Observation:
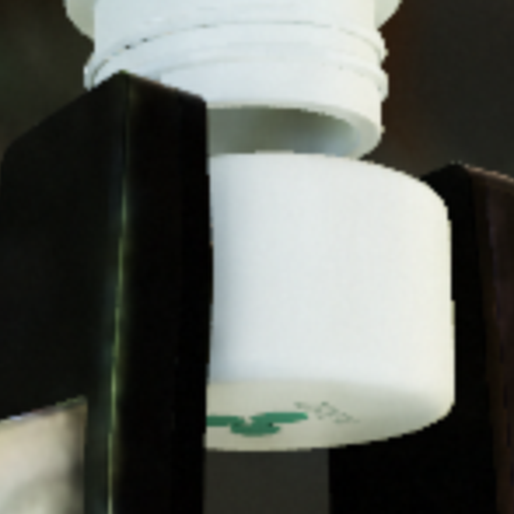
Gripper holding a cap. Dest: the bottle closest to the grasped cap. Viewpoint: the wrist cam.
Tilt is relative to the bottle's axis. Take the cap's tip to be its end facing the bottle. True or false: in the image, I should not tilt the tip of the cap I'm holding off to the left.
False

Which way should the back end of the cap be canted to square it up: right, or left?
It should be canted right.

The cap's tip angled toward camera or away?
away

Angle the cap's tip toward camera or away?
toward

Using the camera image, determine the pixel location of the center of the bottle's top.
(239, 145)

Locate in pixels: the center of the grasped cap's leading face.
(271, 210)

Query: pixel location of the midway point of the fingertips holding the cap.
(272, 159)

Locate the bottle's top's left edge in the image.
(92, 152)

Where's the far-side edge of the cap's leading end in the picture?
(271, 261)

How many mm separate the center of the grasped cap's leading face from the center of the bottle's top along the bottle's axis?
5.9 mm

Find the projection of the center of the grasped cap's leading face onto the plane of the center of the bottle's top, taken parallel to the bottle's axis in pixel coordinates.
(269, 143)

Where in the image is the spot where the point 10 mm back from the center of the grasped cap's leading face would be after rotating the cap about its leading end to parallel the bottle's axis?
(276, 328)
